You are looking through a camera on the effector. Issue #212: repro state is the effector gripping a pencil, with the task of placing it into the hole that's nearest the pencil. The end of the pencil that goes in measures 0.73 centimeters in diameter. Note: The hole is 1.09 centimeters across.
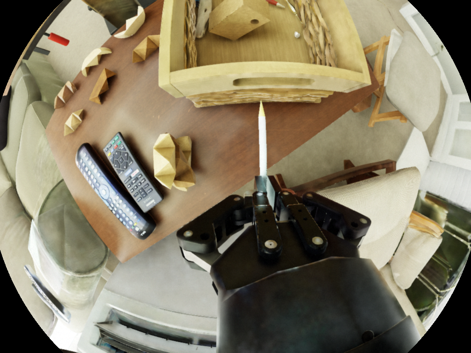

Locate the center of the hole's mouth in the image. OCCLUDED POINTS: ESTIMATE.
(254, 21)
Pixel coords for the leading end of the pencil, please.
(261, 100)
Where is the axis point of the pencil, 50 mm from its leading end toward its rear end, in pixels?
(262, 145)
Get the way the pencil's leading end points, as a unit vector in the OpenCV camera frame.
[-0.02, -1.00, -0.09]
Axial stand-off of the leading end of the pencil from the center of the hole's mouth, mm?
110.7 mm
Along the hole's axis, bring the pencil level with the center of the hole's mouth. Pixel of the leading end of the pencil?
(256, 21)
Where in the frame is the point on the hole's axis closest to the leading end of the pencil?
(259, 100)
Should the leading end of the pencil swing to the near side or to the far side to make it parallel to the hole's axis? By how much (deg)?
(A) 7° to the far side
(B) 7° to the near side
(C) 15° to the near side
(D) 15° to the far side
B
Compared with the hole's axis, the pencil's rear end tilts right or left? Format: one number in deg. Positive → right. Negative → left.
+1
